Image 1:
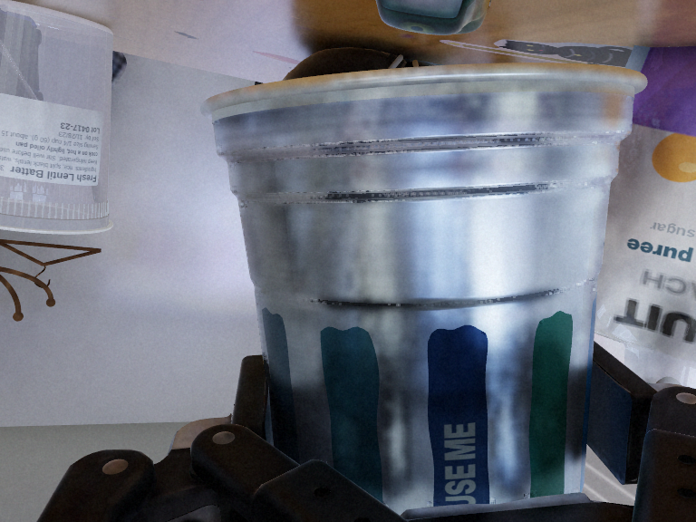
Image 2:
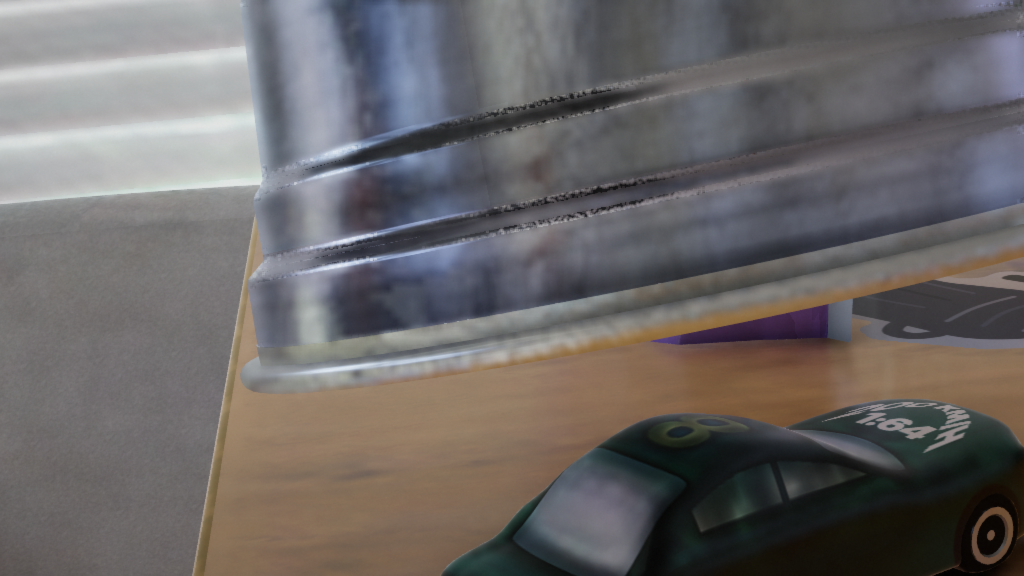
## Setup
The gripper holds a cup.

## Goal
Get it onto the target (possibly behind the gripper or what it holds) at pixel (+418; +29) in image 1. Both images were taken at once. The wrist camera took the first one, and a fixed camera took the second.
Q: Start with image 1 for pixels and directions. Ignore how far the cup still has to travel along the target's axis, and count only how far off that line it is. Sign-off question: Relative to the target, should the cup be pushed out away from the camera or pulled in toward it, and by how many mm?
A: In toward the camera, 2.0 mm

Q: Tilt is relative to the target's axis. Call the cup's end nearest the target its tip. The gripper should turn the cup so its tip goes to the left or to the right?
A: So the tip goes to the right.

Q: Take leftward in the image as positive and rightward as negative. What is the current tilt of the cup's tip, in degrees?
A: 13°

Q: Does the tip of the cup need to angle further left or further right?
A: Further right

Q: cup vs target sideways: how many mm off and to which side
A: 2.1 mm, right

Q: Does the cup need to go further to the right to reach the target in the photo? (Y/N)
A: N
